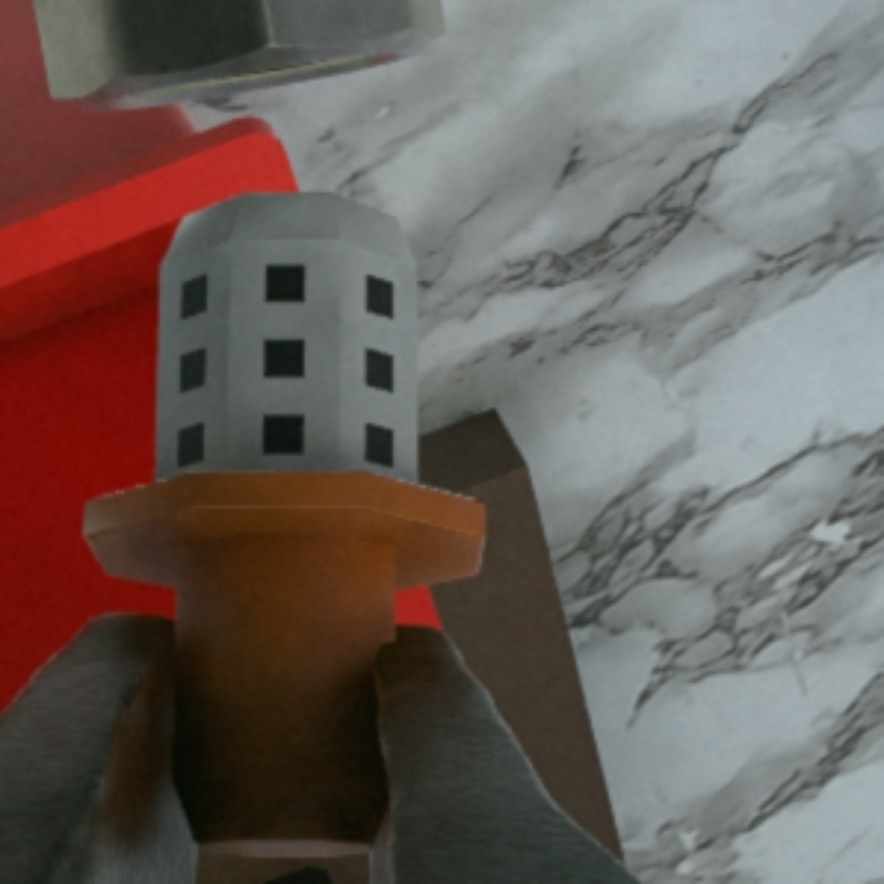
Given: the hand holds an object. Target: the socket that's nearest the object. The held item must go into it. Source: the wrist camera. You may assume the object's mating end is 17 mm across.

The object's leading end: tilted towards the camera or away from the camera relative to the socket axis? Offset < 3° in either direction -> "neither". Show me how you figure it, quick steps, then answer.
If it were straight, the object would be seen about 91° from end-on
It's seen about 69° from end-on
Its tail end leans 91 - 69 = 22° towards the camera, so its leading end points away from the camera
=> away
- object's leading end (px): [291, 229]
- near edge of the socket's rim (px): [251, 72]
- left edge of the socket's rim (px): [117, 104]
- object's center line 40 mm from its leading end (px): [284, 818]
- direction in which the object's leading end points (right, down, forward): [0.01, -0.97, 0.25]
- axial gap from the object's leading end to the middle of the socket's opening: 10.5 mm
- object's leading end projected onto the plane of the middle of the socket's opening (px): [265, 75]
